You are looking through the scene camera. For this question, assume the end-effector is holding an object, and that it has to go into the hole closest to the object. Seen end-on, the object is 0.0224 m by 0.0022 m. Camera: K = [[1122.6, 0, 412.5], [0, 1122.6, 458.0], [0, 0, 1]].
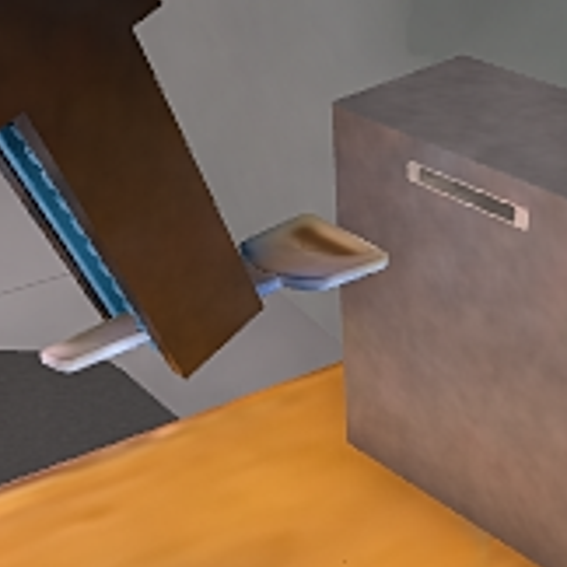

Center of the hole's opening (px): (465, 194)
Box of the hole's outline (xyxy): [418, 166, 516, 223]
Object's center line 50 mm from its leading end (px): (105, 337)
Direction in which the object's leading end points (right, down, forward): [0.69, -0.42, 0.59]
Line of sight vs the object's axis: 52°
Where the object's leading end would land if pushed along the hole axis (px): (424, 201)
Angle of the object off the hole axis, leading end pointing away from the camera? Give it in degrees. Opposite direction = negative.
2
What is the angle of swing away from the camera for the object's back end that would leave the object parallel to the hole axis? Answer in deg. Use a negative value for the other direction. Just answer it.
2
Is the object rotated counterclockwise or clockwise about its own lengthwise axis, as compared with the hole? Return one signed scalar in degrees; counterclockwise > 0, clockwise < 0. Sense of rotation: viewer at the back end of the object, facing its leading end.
0
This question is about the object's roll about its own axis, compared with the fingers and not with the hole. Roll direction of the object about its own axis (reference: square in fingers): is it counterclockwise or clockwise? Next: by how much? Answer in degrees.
0°
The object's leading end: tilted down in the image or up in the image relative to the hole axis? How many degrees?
Down, 1°
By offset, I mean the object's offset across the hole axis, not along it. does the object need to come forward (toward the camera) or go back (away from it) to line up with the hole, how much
forward, 11 mm
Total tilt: 2°
